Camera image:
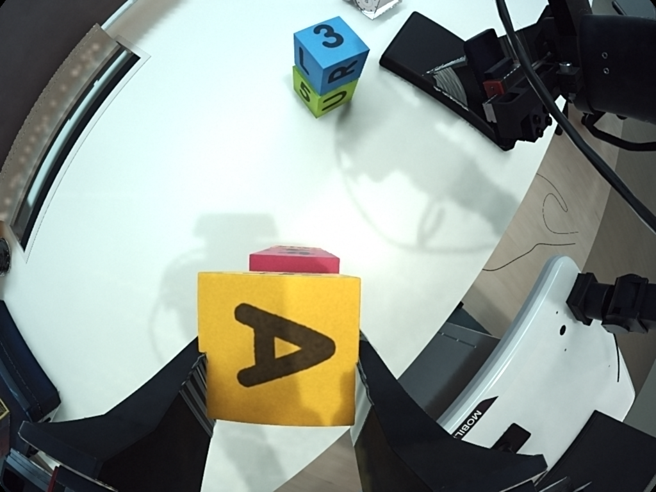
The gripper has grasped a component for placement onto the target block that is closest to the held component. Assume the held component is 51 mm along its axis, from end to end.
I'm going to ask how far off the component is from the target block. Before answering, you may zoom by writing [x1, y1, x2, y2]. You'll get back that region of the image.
[190, 180, 430, 420]
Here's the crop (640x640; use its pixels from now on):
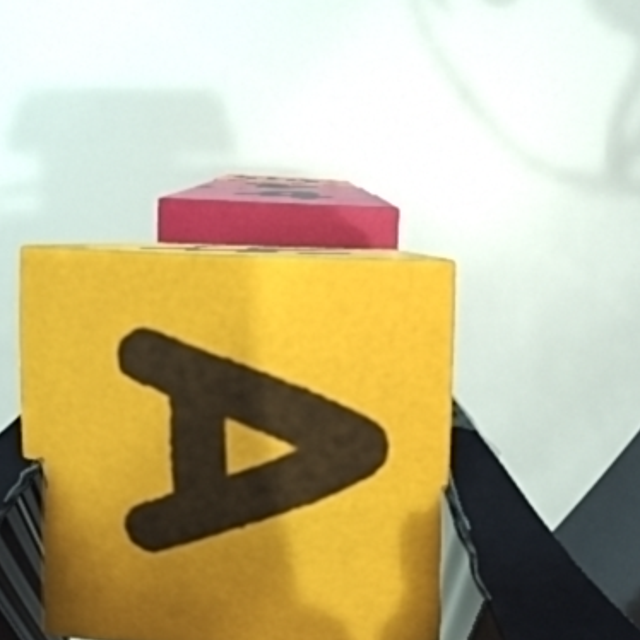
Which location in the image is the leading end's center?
x=261, y=383
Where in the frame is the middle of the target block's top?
x=274, y=322
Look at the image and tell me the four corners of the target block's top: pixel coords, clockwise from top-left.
x=156, y=196, x=401, y=206, x=389, y=438, x=156, y=428
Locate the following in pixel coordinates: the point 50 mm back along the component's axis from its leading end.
x=229, y=471
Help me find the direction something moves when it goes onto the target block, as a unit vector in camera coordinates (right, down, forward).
[-0.08, -0.03, 1.00]
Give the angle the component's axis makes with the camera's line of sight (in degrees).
12 deg
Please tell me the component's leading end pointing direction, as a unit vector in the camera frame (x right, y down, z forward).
[-0.07, 0.08, 0.99]
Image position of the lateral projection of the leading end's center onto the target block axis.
x=269, y=354
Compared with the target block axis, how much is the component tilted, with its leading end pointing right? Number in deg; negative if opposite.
+1
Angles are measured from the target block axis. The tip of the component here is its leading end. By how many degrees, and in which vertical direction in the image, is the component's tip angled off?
6° down
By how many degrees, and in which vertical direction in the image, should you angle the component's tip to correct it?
6° up
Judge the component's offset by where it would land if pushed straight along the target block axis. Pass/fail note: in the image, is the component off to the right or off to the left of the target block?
Off to the left
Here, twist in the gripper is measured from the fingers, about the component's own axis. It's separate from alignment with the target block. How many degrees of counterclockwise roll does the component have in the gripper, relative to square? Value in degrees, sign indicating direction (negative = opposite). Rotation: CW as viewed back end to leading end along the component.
0
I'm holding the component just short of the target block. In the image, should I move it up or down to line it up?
up
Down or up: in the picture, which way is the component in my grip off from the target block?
down
